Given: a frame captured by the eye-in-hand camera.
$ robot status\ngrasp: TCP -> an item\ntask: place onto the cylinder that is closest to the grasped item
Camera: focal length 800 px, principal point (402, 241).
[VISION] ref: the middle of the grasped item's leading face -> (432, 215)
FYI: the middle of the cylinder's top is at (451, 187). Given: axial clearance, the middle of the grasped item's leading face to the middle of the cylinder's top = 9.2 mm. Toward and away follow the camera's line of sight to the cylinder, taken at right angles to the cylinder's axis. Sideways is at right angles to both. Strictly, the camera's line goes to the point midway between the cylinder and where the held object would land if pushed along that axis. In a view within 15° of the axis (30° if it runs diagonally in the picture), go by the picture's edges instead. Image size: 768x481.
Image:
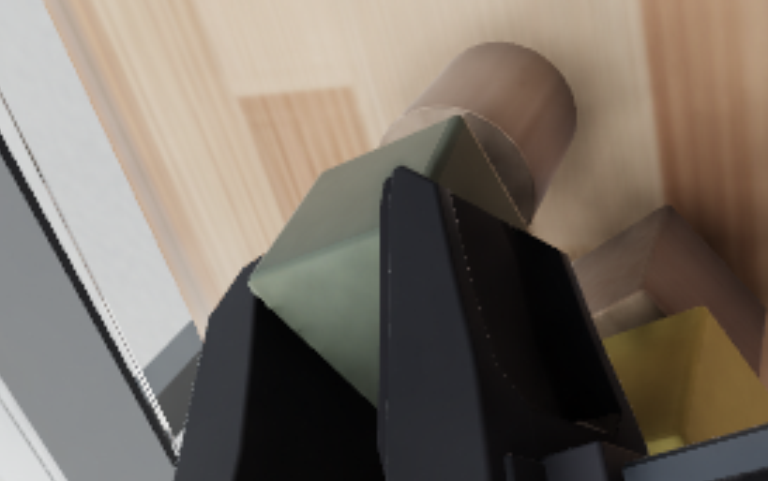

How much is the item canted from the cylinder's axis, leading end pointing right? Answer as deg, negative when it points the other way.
-8

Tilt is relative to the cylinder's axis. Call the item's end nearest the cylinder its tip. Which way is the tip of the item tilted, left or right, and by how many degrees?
Left, 8 degrees

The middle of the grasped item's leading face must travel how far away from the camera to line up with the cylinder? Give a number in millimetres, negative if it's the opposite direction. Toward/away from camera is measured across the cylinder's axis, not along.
0.3

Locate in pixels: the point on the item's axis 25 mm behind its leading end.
(386, 323)

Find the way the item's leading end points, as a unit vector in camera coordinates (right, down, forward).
[0.27, -0.60, 0.76]

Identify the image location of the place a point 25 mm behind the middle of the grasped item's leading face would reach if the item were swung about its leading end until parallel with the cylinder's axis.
(362, 312)

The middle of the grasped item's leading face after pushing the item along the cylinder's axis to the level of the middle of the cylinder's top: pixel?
(452, 186)

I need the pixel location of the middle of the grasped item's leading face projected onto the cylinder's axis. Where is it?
(430, 216)

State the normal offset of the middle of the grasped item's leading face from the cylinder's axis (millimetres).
0.3 mm
